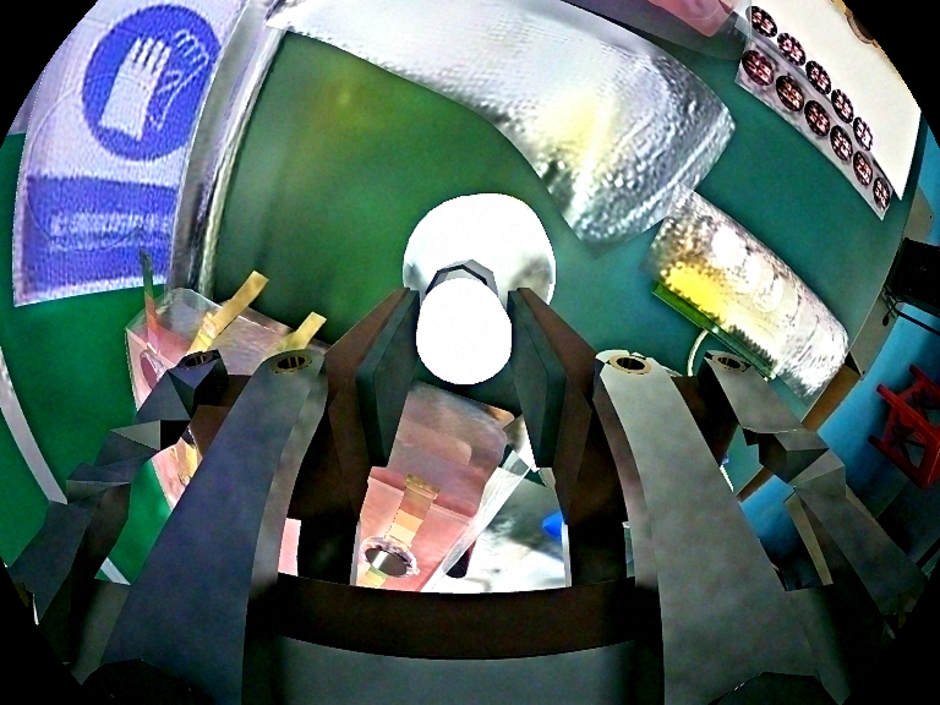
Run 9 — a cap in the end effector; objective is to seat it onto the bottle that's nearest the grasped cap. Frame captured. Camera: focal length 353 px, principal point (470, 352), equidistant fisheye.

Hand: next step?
Swing the cap's tail end 14° to the left, pivoting on its leading end. Shift the cap 2.5 mm to the left and 6.1 mm toward the top of the picture. Then slide it straight on.
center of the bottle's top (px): (457, 298)
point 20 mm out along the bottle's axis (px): (440, 314)
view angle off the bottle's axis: 20°
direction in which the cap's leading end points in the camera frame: [-0.02, -0.39, 0.92]
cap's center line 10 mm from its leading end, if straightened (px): (453, 329)
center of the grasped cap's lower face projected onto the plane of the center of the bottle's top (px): (464, 316)
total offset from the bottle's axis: 6.5 mm
